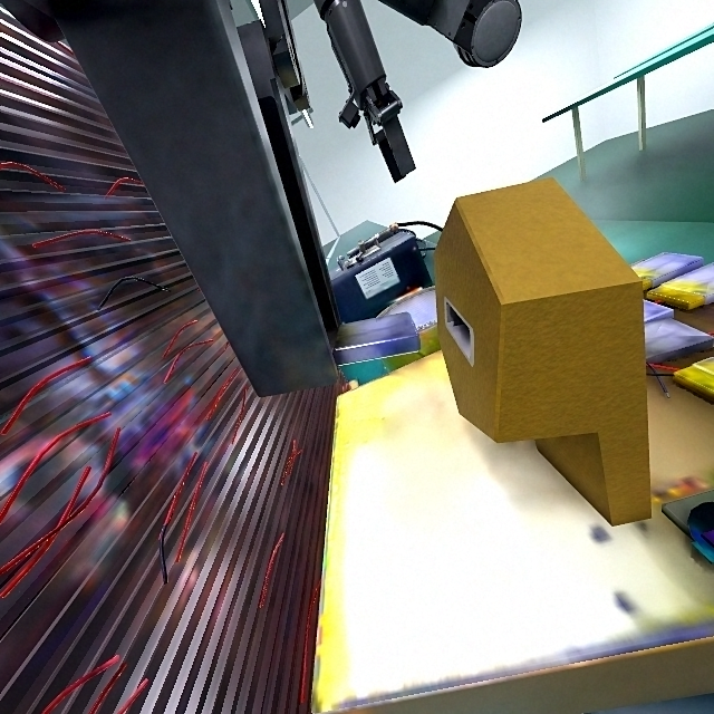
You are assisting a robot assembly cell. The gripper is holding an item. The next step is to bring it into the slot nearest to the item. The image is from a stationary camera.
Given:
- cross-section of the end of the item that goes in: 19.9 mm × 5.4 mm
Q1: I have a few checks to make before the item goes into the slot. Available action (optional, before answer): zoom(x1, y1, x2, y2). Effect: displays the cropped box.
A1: zoom(220, 170, 550, 500)
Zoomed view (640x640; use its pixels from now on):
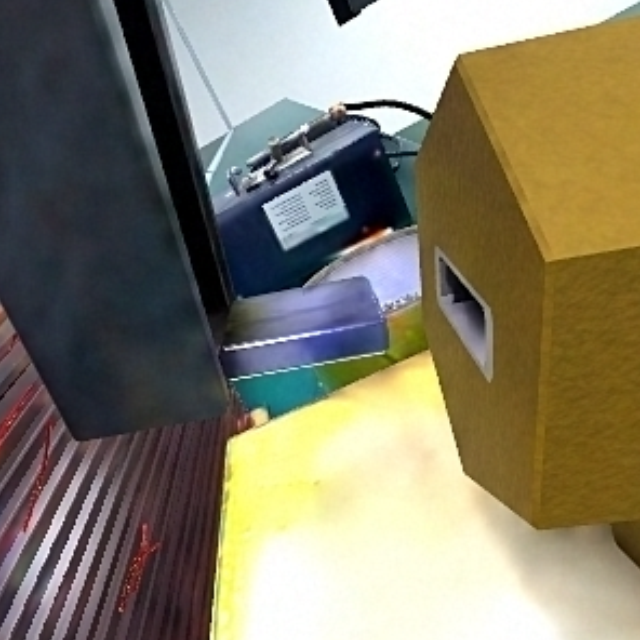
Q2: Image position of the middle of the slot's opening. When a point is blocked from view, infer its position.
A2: [459, 306]
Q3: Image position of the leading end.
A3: [378, 309]
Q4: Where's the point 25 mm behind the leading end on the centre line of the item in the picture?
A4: [217, 339]
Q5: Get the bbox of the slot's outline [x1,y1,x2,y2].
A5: [438, 254, 485, 370]
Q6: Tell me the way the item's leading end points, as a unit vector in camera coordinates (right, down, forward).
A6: [0.98, -0.18, -0.13]
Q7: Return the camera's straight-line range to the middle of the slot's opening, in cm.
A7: 8.5 cm
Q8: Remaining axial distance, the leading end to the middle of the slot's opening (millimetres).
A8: 11.7 mm
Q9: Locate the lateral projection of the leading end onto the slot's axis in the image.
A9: [379, 319]
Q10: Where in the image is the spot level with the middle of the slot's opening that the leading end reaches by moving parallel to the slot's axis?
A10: [459, 296]
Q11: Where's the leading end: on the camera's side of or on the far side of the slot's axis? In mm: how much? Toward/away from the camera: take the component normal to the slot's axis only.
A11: 0.5 mm to the camera's side
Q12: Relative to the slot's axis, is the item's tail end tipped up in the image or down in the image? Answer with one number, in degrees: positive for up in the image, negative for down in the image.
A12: -1
